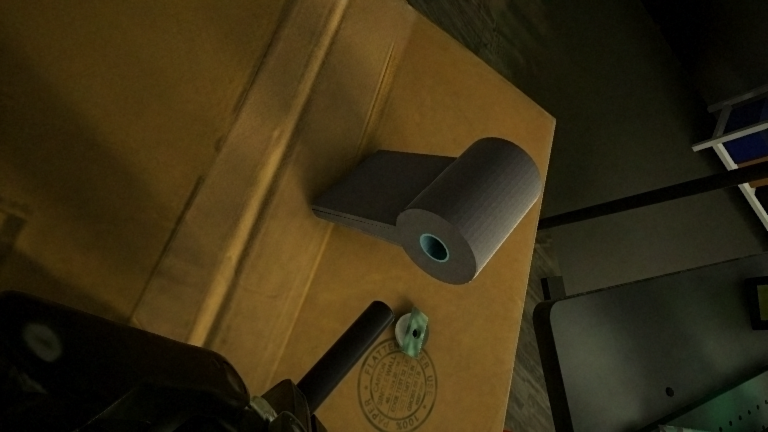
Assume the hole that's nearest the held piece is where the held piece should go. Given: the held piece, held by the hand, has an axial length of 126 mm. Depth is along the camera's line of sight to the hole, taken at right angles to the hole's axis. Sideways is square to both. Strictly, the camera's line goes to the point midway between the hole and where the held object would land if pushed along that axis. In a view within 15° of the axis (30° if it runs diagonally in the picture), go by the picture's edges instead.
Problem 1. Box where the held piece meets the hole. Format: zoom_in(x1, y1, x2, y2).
zoom_in(330, 230, 520, 420)
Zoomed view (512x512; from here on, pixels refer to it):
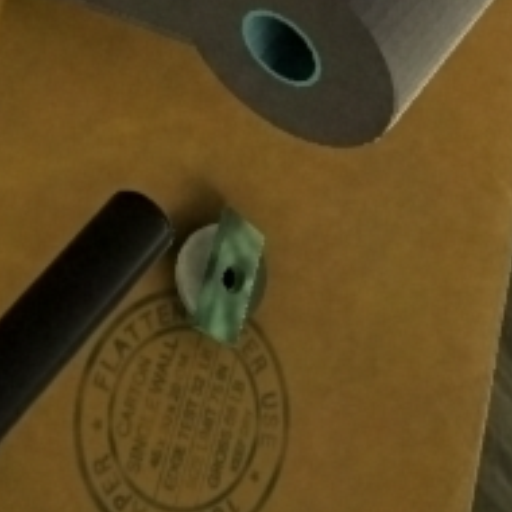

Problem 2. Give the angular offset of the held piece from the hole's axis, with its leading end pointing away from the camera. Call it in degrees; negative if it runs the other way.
1

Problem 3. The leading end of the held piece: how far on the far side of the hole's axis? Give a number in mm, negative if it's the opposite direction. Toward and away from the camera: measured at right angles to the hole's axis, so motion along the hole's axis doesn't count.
4.4

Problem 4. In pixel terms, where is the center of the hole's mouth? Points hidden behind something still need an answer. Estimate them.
(280, 48)

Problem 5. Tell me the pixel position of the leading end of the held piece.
(148, 212)

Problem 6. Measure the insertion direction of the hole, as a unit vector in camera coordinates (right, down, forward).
[0.62, -0.58, 0.53]

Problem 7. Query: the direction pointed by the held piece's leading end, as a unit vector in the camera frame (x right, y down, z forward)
[0.61, -0.58, 0.55]

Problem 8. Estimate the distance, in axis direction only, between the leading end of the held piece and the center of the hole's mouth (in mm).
32.4 mm

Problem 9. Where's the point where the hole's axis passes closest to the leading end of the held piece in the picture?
(148, 193)

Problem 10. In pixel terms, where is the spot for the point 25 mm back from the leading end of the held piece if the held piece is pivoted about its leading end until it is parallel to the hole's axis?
(29, 344)

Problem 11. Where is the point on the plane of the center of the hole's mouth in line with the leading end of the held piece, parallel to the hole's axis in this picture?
(278, 68)

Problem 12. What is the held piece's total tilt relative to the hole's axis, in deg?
1 degree
